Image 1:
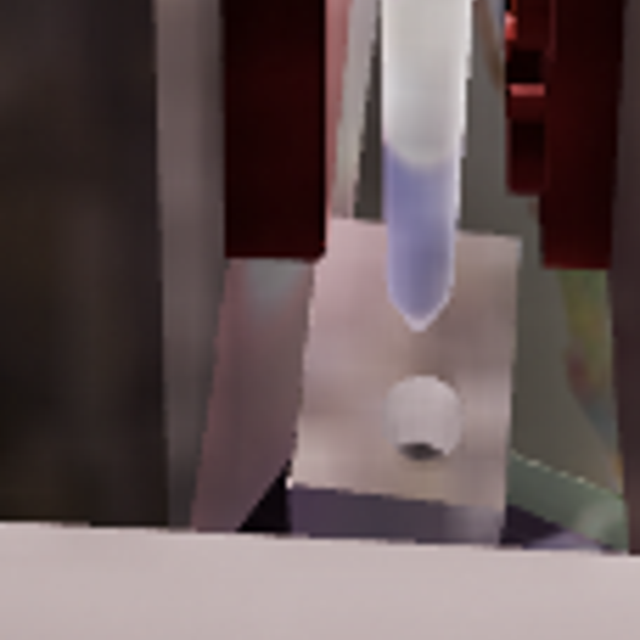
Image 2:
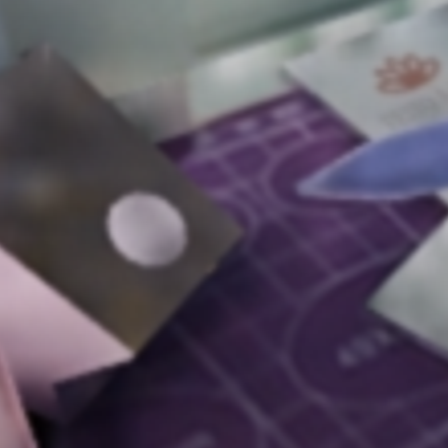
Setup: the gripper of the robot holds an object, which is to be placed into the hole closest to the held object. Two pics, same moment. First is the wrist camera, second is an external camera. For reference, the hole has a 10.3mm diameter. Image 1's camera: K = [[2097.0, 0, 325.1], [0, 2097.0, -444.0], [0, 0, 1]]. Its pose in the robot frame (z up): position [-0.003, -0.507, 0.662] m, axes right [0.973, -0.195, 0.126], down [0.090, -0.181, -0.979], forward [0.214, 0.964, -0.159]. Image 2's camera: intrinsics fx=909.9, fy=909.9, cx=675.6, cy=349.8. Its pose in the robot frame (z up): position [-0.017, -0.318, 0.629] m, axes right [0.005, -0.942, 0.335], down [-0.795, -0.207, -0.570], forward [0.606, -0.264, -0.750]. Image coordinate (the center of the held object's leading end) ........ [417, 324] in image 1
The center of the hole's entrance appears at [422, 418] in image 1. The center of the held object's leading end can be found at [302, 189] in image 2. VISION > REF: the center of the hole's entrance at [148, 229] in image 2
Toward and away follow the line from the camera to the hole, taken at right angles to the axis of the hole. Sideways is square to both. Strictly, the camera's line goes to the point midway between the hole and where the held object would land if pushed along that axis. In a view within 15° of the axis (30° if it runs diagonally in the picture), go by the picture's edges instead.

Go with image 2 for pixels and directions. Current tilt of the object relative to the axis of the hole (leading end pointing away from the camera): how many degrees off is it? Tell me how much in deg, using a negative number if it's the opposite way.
-1

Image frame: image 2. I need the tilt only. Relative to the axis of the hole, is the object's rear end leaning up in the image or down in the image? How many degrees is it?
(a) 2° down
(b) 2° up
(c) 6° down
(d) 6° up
c

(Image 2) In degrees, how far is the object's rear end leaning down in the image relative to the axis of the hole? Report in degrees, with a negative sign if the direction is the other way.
6
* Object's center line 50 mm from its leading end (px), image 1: [423, 157]
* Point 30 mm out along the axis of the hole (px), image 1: [431, 317]
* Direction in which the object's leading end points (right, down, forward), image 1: [0.03, 0.60, 0.80]
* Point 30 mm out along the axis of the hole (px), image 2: [267, 173]
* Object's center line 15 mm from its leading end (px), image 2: [390, 168]
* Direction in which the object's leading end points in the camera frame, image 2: [-0.86, 0.07, 0.51]
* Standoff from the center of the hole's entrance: 35 mm
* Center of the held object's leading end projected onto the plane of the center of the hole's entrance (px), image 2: [160, 252]
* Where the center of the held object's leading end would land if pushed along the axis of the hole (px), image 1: [408, 442]
